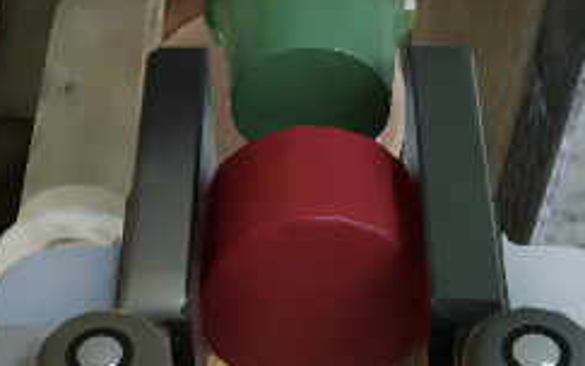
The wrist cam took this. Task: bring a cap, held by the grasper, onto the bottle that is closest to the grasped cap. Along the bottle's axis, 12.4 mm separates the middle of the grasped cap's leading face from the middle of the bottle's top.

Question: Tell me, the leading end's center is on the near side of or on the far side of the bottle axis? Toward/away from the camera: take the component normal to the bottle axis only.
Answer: Far side
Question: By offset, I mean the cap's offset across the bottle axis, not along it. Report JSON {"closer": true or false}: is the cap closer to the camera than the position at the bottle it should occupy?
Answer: {"closer": false}
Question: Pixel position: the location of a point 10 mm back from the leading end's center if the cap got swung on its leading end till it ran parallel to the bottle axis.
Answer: [311, 284]
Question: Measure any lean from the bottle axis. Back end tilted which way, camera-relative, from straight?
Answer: Toward the camera.
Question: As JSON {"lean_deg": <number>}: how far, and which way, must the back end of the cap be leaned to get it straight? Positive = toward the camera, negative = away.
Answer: {"lean_deg": -5}
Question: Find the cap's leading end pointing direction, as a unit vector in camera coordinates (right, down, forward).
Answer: [0.04, -0.55, 0.84]
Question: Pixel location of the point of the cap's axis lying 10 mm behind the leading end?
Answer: [312, 278]
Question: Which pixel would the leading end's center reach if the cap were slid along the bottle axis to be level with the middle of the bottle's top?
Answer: [308, 131]
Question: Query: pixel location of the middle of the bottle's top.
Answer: [310, 108]
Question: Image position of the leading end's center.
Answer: [310, 212]
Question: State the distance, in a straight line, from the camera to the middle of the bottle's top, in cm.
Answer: 17.2 cm
